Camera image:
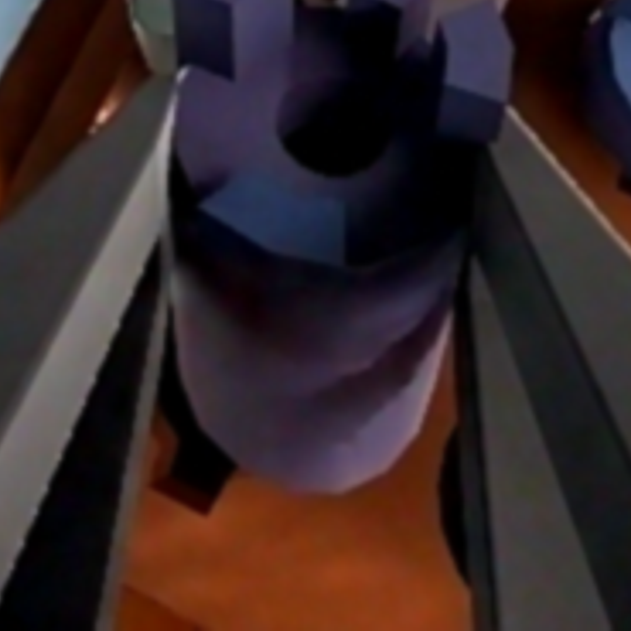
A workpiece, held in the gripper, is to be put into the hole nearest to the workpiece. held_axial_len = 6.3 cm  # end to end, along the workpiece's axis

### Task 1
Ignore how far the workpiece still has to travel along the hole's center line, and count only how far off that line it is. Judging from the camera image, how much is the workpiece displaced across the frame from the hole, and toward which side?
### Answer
9 mm toward the right

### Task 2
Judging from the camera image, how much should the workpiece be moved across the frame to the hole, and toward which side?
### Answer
9 mm toward the left

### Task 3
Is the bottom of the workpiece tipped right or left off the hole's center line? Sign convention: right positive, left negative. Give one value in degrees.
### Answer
-0.5

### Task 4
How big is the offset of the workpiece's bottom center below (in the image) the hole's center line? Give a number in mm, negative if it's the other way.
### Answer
0

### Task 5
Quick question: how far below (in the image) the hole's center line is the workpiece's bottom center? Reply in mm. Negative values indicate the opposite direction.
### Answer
0

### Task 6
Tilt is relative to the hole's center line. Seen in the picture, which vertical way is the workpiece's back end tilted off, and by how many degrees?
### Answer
Up, 19.6°

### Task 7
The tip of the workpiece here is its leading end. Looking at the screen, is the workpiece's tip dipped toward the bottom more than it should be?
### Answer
Yes

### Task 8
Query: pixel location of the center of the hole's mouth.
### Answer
x=235, y=361

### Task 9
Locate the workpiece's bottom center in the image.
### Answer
x=306, y=362

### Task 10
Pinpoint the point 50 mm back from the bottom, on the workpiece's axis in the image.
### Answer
x=323, y=129

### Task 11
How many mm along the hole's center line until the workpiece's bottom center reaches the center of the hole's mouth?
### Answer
Can't tell exactly from nearly end-on: about 0 to 14 mm. A look from the side would help.

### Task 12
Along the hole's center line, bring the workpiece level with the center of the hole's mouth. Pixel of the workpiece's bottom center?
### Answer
x=305, y=366

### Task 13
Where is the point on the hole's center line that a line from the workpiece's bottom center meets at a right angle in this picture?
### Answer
x=232, y=357
